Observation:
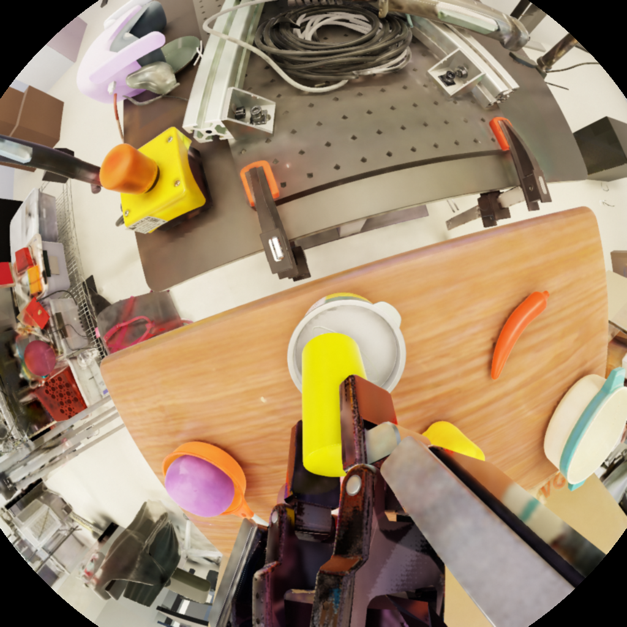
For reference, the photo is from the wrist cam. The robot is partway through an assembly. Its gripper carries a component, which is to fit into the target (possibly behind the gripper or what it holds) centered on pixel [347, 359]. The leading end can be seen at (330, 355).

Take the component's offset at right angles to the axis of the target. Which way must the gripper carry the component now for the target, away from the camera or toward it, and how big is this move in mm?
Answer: Away from the camera, 6 mm.

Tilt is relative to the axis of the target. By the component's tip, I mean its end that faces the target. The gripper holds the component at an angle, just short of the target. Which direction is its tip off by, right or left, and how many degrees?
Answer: Left, 3 degrees

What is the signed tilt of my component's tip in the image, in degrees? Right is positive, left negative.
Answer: -3°

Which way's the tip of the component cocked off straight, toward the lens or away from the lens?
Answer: Toward

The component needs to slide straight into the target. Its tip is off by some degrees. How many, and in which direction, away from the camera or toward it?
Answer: 24 degrees, toward the camera.
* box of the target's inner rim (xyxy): [293, 305, 400, 407]
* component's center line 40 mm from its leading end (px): (338, 420)
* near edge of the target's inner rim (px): (342, 306)
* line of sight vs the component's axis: 42°
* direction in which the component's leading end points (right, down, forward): [-0.03, -0.54, 0.84]
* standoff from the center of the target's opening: 7 mm
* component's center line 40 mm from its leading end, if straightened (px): (330, 388)
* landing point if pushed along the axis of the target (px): (330, 351)
